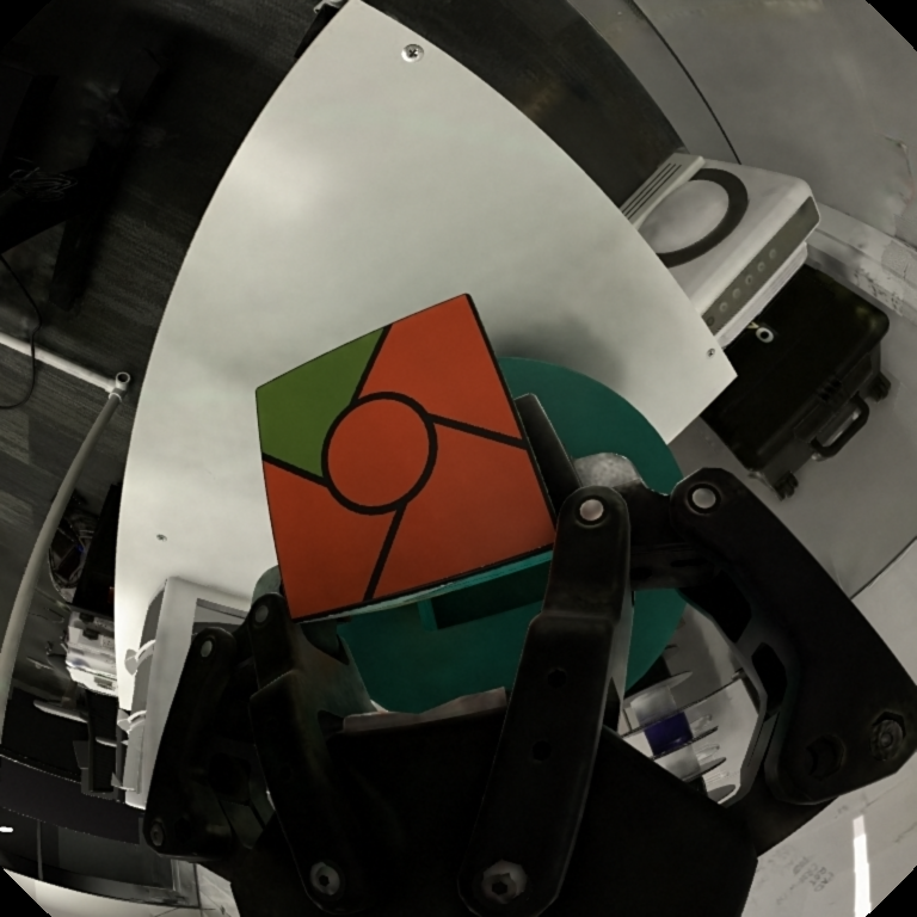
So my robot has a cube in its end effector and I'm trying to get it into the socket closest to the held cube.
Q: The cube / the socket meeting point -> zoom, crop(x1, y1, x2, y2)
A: crop(210, 210, 700, 700)
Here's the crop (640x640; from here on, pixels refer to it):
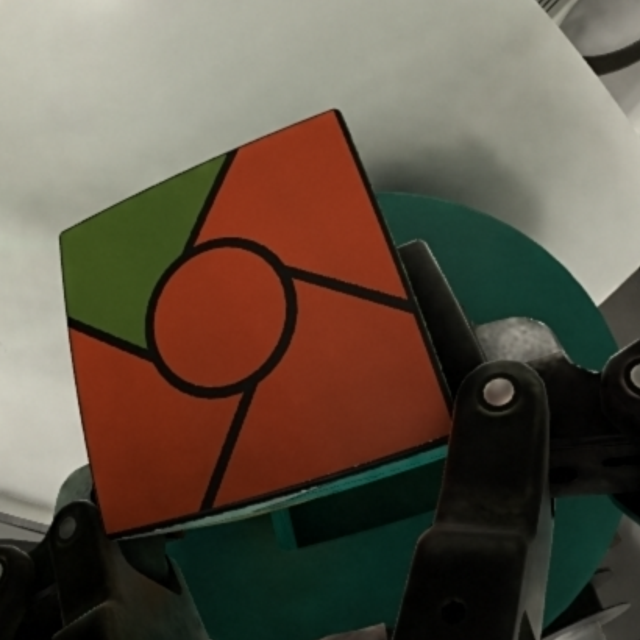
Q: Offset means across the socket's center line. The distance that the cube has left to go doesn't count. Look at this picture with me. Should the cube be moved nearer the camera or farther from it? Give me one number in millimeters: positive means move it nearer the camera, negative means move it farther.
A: +7.2 mm
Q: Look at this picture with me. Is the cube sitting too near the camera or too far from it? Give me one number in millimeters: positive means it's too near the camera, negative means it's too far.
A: -7.2 mm
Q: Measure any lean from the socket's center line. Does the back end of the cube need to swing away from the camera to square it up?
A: Yes
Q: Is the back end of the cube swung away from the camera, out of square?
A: No
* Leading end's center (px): (312, 378)
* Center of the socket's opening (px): (368, 406)
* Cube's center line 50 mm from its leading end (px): (235, 328)
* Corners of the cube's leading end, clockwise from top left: (187, 314), (385, 238), (462, 451), (238, 520)
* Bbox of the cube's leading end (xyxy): [187, 238, 462, 520]
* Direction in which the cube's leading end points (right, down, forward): [0.23, 0.26, 0.94]
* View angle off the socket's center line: 19.1 deg
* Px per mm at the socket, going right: 3.8
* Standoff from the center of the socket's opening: 10.7 mm
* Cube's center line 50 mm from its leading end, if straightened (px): (271, 268)
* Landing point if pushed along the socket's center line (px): (318, 393)
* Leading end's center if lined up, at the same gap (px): (366, 391)
